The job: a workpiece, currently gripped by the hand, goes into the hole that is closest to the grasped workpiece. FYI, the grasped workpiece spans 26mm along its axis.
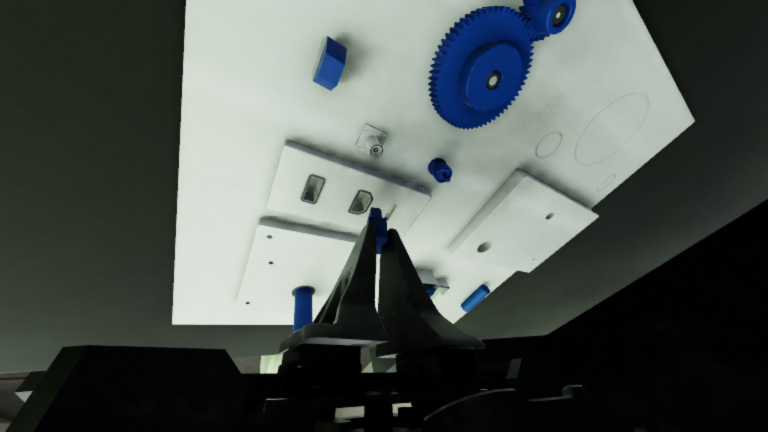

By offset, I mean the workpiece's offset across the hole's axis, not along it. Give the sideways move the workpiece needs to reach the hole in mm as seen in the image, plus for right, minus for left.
-6.5 mm

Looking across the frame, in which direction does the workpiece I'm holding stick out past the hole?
To the right.

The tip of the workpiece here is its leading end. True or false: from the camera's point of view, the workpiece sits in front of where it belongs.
False

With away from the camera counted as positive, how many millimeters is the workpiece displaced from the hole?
3.2 mm

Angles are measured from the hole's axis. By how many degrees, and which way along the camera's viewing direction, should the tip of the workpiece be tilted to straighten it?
8.5° away from the camera

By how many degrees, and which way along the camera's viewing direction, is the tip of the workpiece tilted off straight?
8.5° toward the camera

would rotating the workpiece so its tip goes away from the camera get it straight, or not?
yes

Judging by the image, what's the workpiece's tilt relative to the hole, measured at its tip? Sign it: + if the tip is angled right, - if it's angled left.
12.4°
